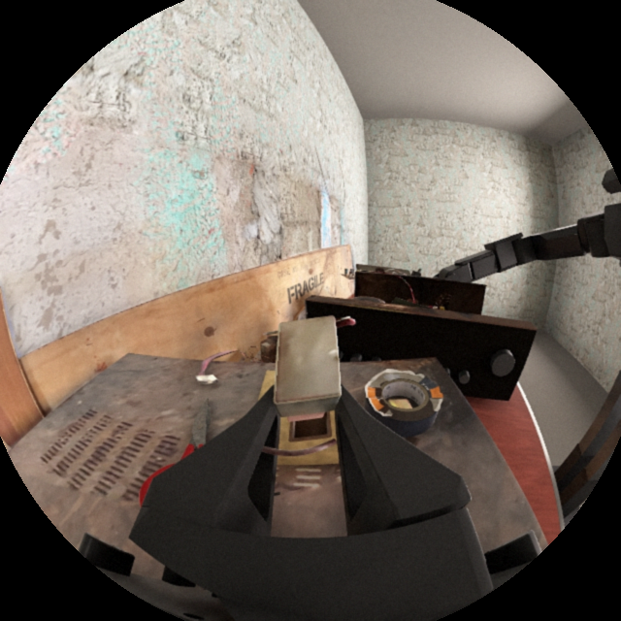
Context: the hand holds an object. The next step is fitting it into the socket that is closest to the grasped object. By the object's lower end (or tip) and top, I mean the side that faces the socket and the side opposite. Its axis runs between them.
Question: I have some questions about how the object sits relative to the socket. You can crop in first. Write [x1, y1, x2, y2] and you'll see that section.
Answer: [190, 250, 400, 460]
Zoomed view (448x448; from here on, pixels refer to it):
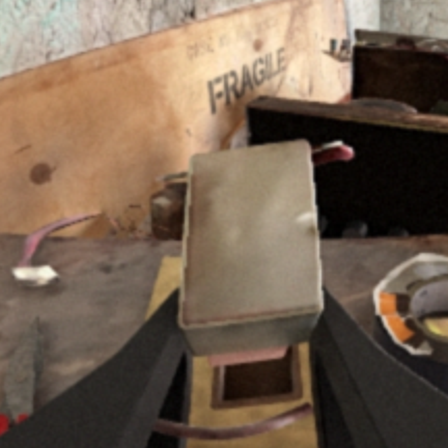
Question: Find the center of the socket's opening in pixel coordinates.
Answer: (257, 354)
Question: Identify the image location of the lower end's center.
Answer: (247, 303)
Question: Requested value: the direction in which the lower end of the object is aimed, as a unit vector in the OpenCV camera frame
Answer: [0.00, 0.62, 0.79]
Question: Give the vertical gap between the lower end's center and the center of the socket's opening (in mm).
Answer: 25
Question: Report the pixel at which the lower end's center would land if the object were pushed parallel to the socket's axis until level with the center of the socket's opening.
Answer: (250, 362)
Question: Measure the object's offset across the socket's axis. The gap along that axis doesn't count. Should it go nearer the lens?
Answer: No
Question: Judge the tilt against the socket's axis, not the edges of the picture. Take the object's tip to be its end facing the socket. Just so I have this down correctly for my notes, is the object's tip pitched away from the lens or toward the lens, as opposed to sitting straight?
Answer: Away
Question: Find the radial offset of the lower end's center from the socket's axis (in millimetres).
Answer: 4
